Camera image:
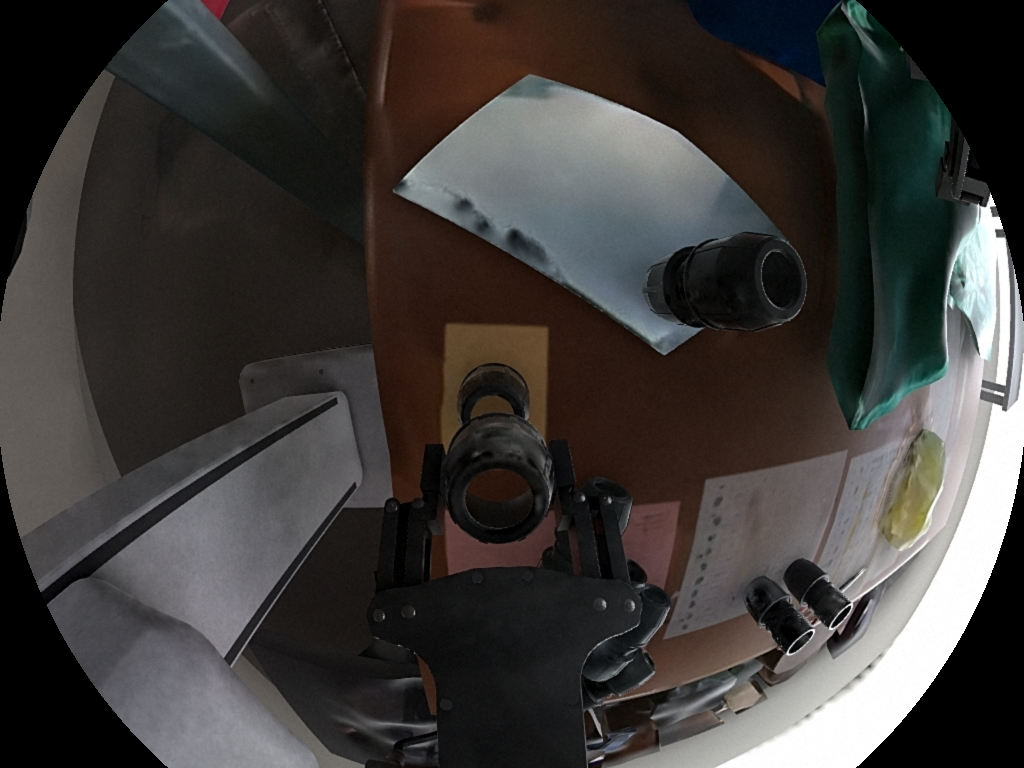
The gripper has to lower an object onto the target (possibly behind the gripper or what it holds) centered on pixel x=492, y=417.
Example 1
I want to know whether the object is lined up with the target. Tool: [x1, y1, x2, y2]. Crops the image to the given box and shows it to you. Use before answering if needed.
[380, 370, 580, 570]
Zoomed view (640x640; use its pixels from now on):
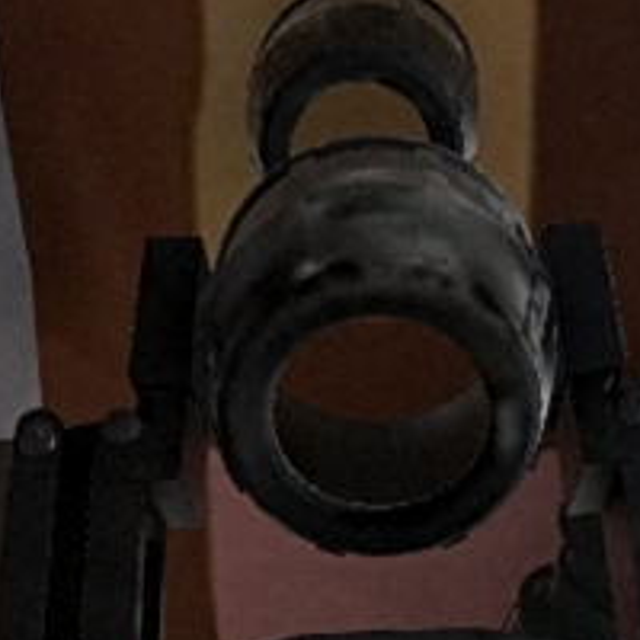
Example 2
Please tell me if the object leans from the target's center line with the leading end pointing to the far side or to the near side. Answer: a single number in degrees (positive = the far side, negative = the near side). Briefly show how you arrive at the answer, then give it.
Leading end at (377, 294)
30 mm back along its center line: (378, 369)
If it were straight, that would be at (376, 394)
The difference has a component of 24.0 px to the near side
At about 7.37 px/mm, that's 24.0 / 7.37 = 3.3 mm
Its rear end leans asin(3.3 / 30) = 6° that way, so its leading end points to the far side
=> 6
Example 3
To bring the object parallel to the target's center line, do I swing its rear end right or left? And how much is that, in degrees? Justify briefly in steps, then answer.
Leading end at (377, 294)
30 mm back along its center line: (378, 369)
If it were straight, that would be at (376, 394)
The difference has a component of 1.2 px right
At about 8.47 px/mm, that's 1.2 / 8.47 = 0.1 mm
Its rear end leans asin(0.1 / 30) = 0° that way
=> 0°
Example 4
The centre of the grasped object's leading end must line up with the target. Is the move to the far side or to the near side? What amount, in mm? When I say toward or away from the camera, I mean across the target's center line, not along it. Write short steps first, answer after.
Leading end at (377, 294), target at (361, 150)
Gap along the axis ≈ 32.7 mm
Pushed straight on, it lands at (377, 218)
Its miss has a component of 66.9 px to the far side
Scale that way ≈ 5.62 px/mm
Offset = 66.9 / 5.62 = 11.9 mm
=> 11.9 mm to the near side
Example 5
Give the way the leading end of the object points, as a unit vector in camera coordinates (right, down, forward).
[-0.04, -0.08, 1.00]
